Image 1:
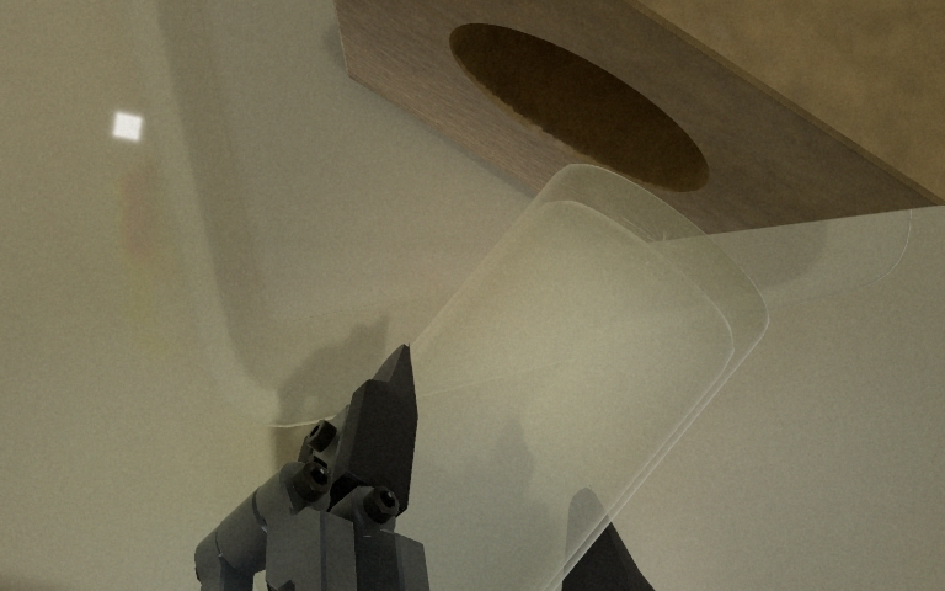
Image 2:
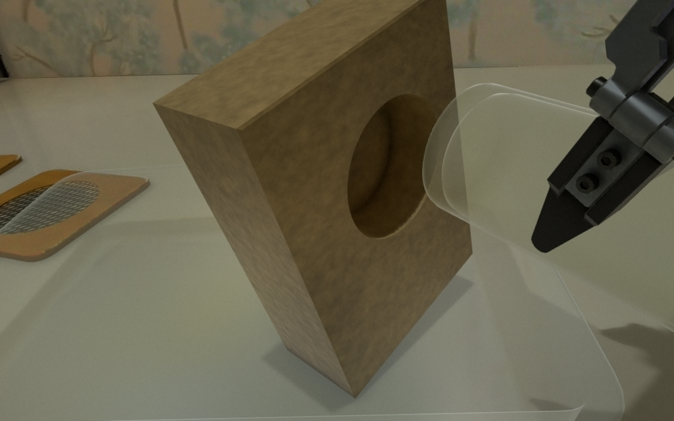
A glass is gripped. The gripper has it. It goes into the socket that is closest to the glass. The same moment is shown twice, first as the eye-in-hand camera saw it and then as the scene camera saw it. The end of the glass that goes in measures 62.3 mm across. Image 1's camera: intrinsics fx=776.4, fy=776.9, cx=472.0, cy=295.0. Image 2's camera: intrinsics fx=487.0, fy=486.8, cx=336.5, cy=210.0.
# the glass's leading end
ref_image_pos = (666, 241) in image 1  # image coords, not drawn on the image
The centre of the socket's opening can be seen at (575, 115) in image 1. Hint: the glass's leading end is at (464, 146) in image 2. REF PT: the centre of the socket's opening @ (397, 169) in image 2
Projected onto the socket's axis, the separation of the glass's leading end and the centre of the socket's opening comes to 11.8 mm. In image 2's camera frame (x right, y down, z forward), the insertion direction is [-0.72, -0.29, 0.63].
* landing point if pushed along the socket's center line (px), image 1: (690, 199)
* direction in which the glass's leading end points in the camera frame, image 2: [-0.61, -0.40, 0.69]

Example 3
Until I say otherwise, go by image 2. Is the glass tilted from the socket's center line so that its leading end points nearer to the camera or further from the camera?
further
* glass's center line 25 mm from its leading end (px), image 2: (508, 164)
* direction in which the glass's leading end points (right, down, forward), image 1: [0.64, -0.77, 0.03]
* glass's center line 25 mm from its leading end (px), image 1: (600, 320)
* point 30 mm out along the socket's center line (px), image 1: (509, 228)
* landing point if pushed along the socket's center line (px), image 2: (443, 141)

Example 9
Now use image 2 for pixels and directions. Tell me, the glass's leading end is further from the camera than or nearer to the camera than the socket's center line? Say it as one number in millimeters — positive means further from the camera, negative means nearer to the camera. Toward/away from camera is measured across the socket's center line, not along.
32

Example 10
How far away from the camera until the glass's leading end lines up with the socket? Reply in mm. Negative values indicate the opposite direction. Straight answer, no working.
-32

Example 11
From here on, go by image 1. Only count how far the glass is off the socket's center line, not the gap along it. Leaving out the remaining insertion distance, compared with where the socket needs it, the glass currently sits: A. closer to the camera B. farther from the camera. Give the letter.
B

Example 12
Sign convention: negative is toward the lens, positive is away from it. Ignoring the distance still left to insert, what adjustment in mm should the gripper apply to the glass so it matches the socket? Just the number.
-15
